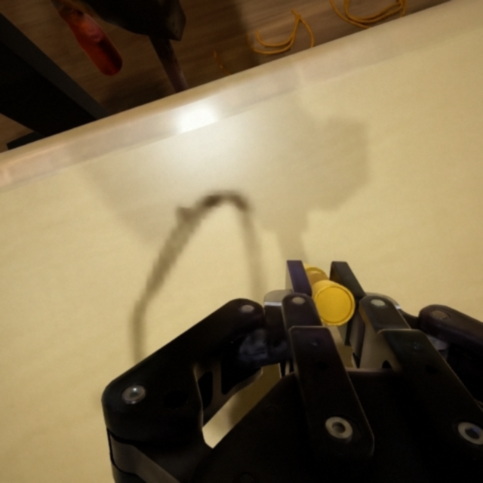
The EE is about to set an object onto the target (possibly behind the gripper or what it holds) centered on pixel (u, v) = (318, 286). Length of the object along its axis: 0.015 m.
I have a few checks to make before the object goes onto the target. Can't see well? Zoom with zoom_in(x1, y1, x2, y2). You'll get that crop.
zoom_in(290, 230, 390, 330)
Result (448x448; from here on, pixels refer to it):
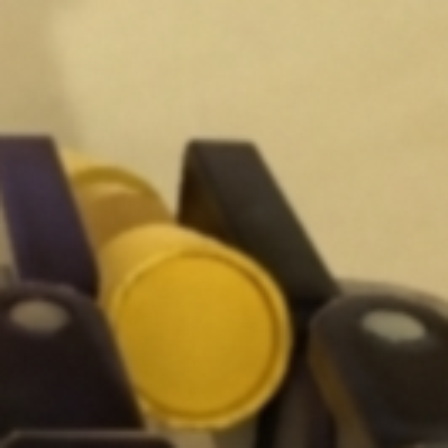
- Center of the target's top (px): x=126, y=251
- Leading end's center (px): x=159, y=309
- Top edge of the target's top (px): x=126, y=191
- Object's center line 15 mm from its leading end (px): x=197, y=336
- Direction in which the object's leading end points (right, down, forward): [0.04, 0.02, 1.00]
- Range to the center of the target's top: 15.6 cm

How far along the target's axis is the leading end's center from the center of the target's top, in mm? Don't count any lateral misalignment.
Unclear from nearly end-on: about 5 to 22 mm. A look from the side would settle it.
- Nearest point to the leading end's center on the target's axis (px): x=145, y=263
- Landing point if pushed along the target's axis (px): x=139, y=294
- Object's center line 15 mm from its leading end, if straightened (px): x=197, y=337

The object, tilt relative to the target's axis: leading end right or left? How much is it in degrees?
Right, 0.1°

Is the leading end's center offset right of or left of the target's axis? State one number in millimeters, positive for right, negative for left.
1.2

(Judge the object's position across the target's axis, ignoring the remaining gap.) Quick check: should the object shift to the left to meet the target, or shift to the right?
It should shift to the left.

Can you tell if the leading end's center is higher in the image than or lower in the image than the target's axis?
Lower

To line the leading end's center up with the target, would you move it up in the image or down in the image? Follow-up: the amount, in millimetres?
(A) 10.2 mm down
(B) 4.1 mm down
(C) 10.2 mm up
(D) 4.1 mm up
D
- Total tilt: 0.2°
